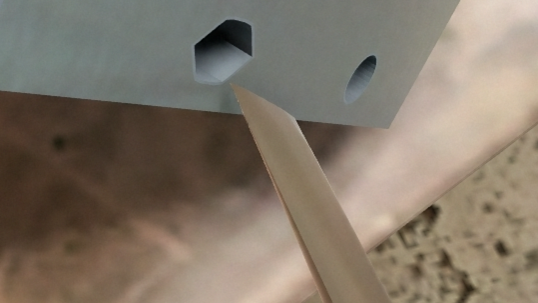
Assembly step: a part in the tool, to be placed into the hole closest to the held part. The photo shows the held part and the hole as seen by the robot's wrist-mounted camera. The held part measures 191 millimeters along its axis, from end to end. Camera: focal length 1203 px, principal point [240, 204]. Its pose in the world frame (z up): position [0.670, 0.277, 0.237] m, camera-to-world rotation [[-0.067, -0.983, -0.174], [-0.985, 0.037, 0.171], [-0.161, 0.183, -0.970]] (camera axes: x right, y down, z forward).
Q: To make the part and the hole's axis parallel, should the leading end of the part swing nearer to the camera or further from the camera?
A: Nearer

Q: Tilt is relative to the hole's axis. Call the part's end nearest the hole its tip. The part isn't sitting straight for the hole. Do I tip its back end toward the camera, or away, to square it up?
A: Away

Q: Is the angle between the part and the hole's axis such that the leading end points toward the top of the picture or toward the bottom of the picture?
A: Up

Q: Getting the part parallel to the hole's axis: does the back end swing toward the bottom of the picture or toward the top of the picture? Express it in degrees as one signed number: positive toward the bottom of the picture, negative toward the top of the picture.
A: -24

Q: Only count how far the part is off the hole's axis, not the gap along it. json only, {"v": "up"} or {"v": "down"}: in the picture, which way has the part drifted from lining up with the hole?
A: {"v": "down"}

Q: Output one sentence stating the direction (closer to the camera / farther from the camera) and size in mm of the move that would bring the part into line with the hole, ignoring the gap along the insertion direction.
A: Move it 9.6 mm closer to the camera.

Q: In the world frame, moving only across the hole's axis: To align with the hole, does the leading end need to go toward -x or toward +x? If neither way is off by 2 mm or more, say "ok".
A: +x

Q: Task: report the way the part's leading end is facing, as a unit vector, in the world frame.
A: [0.64, 0.38, -0.67]

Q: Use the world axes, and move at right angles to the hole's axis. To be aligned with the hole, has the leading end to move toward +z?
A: Yes

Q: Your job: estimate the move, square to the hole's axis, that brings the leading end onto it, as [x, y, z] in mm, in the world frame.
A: [5.1, 0.3, 8.6]
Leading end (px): [263, 100]
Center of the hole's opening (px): [224, 51]
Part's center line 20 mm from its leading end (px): [316, 215]
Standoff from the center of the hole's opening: 3.8 mm
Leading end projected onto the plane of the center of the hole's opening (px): [240, 86]
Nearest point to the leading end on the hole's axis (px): [248, 66]
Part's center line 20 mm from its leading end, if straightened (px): [388, 179]
